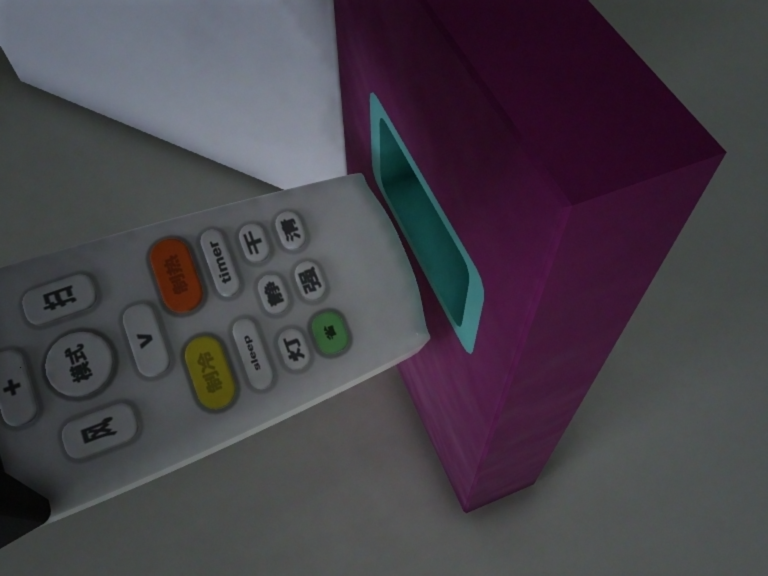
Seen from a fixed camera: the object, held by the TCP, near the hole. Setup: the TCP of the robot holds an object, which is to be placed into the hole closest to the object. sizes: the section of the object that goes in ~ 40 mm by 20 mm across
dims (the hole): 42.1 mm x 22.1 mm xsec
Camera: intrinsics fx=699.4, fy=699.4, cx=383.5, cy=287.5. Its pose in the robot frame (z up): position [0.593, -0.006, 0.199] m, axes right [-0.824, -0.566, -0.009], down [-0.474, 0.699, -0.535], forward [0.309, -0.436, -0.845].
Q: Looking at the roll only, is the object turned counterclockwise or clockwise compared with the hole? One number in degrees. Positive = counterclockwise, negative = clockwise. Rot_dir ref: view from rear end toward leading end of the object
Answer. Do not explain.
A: -19.1

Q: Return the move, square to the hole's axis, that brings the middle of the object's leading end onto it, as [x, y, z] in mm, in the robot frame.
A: [-0.2, 0.1, 12.2]

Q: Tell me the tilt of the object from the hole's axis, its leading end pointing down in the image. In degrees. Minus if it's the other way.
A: -0.9

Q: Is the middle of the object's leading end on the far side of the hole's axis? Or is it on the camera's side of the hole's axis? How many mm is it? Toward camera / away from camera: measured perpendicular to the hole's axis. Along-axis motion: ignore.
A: 10.3 mm to the far side

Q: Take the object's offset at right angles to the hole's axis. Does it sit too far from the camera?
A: Yes.

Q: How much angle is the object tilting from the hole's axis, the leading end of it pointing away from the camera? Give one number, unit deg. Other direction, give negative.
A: -1.4

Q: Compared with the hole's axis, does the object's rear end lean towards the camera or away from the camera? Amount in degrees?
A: 1.4 deg away

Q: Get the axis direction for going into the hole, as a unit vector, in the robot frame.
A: [-0.55, -0.84, 0.00]

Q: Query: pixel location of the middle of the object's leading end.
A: (401, 260)

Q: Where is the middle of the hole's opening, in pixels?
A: (419, 221)

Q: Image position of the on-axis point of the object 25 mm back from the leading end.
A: (290, 300)

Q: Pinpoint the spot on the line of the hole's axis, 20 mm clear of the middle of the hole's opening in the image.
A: (325, 252)

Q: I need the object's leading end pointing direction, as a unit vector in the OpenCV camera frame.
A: [0.92, -0.34, 0.17]

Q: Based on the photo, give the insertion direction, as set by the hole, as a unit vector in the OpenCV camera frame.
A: [0.93, -0.33, 0.20]
